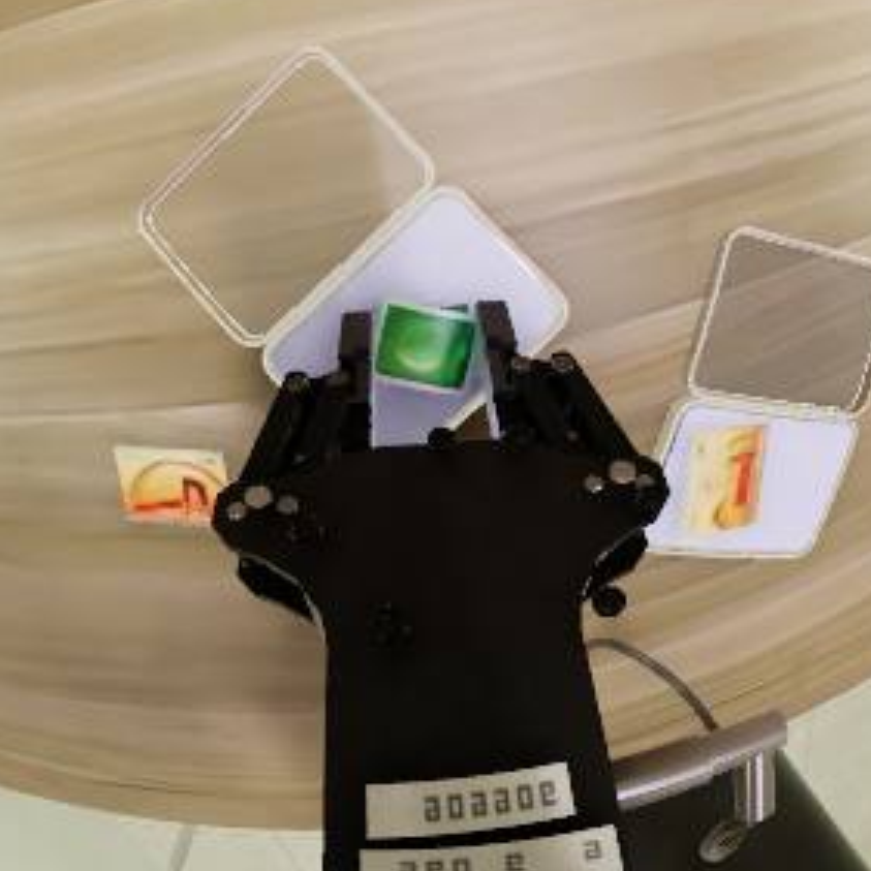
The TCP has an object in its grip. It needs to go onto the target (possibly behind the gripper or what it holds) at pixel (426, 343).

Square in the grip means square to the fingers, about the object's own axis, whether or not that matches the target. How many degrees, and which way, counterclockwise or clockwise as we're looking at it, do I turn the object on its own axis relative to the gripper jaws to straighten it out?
16 degrees counterclockwise

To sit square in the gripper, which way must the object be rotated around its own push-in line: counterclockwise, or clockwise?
It must be rotated counterclockwise, by 16 degrees.

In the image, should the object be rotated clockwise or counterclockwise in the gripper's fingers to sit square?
counterclockwise

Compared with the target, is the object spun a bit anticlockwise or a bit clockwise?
clockwise
